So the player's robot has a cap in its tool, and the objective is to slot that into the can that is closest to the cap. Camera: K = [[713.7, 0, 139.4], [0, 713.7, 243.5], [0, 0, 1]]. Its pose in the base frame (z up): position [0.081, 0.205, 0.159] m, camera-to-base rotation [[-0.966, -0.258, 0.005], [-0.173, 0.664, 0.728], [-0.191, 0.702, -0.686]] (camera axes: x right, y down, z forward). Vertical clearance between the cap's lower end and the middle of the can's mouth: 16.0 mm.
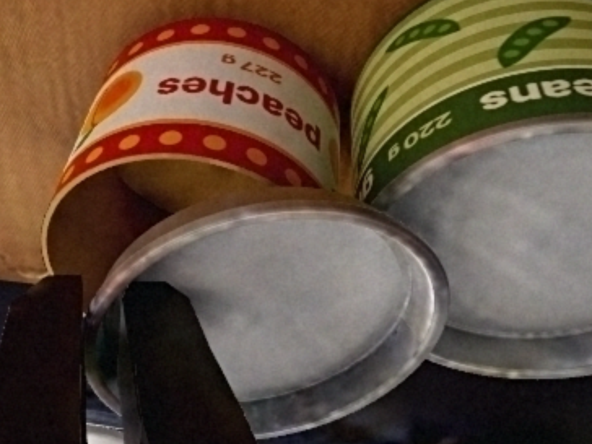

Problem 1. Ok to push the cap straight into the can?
Not yet. Swing the cap's tail end 16 degrees left, pivoting on its leading end. Shift the cap 14.9 mm left and 10.8 mm away from the camera. Then slide it straight in.
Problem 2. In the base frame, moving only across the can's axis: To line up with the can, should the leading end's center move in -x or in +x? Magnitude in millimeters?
+x, 13.1 mm
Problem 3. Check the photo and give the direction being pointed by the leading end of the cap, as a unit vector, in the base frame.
[0.27, 0.07, -0.96]
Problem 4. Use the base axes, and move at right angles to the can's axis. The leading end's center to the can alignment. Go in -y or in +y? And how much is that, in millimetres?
+y, 12.9 mm
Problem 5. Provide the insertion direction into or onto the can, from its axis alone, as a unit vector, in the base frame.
[0.00, 0.00, -1.00]
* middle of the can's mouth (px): (185, 271)
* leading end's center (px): (254, 306)
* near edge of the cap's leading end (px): (279, 184)
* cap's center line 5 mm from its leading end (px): (259, 327)
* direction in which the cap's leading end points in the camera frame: [-0.09, -0.70, 0.71]
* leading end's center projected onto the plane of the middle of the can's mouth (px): (260, 247)
